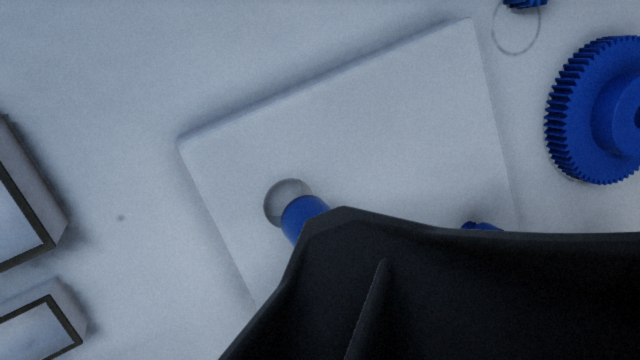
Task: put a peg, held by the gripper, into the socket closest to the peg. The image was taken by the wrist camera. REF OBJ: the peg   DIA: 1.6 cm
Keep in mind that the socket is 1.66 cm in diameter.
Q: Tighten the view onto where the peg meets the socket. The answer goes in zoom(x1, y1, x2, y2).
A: zoom(220, 140, 340, 260)
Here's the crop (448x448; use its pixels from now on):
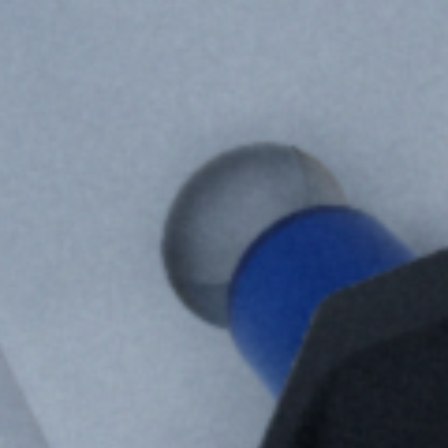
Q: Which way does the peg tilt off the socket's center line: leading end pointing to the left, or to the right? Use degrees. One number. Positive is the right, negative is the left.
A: -1.6
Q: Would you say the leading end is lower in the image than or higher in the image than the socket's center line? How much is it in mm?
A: 2.6 mm lower
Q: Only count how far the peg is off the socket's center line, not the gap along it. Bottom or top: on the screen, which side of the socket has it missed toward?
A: bottom
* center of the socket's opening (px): (259,239)
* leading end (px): (317,295)
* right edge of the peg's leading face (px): (406,283)
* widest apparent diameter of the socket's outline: 196 px
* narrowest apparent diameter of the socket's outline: 178 px
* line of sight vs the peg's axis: 29.5 degrees
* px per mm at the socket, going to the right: 11.3
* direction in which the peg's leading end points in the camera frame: [-0.37, -0.28, 0.89]
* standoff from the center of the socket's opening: 8.2 mm
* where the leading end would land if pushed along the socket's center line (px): (288,264)
